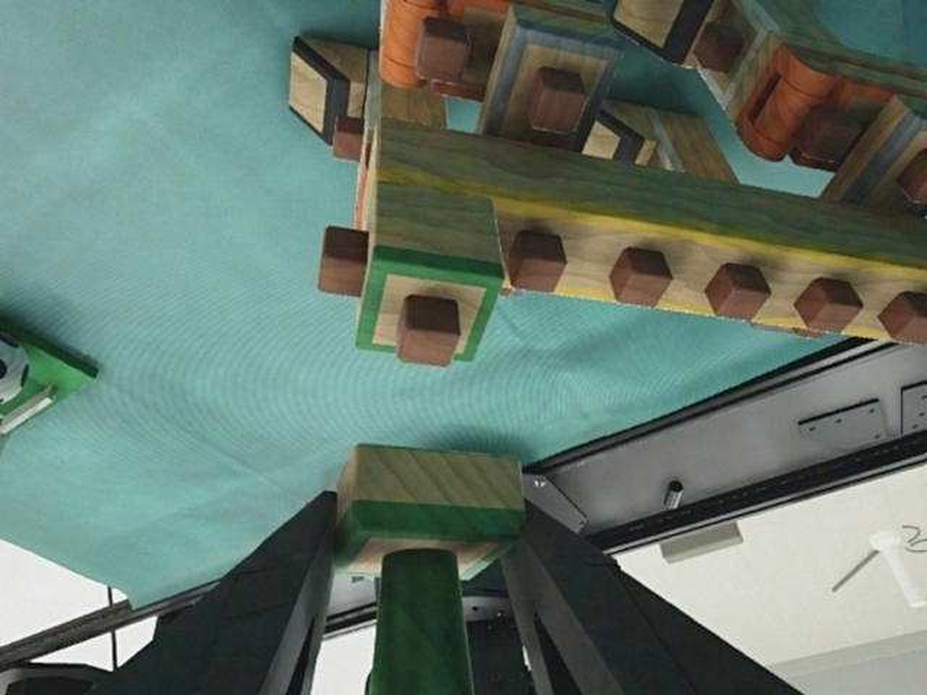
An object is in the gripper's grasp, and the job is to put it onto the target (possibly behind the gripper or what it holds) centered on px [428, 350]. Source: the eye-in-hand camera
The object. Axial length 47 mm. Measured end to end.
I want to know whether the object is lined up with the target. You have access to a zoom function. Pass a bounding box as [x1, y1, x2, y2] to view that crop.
[120, 145, 670, 695]
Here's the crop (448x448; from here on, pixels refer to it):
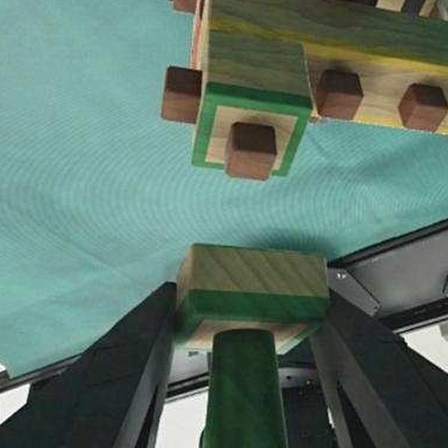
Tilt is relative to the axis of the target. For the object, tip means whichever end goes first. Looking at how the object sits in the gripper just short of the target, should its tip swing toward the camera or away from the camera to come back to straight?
Its tip should swing 11° away from the camera.
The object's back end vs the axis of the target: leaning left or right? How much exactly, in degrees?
left, 1°
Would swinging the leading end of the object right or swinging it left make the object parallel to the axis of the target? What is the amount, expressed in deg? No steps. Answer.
left, 1°
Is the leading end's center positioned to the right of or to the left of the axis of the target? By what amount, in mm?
left, 3.1 mm
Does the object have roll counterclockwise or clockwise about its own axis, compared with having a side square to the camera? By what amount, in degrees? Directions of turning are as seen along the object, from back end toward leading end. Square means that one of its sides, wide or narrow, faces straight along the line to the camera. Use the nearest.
clockwise, 16°
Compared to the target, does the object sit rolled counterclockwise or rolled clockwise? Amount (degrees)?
clockwise, 4°
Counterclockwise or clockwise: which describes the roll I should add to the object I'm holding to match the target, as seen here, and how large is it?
Counterclockwise, 4°.
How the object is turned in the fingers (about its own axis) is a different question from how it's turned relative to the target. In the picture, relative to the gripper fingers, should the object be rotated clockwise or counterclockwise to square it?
It should be rotated counterclockwise.
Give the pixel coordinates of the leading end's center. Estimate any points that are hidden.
x=242, y=271
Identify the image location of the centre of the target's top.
x=251, y=167
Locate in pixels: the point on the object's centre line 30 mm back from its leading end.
x=244, y=403
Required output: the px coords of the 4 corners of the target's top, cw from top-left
x=233, y=149, x=278, y=155, x=267, y=184, x=225, y=179
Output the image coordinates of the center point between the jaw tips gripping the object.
x=243, y=288
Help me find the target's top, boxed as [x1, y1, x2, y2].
[225, 149, 278, 184]
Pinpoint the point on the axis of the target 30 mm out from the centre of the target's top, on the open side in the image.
x=255, y=256
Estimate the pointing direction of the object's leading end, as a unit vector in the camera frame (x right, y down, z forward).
[-0.05, -0.85, 0.52]
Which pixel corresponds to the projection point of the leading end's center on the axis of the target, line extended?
x=255, y=270
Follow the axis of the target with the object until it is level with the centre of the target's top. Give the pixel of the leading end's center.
x=240, y=168
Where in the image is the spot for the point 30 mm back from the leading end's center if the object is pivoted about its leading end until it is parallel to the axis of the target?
x=246, y=396
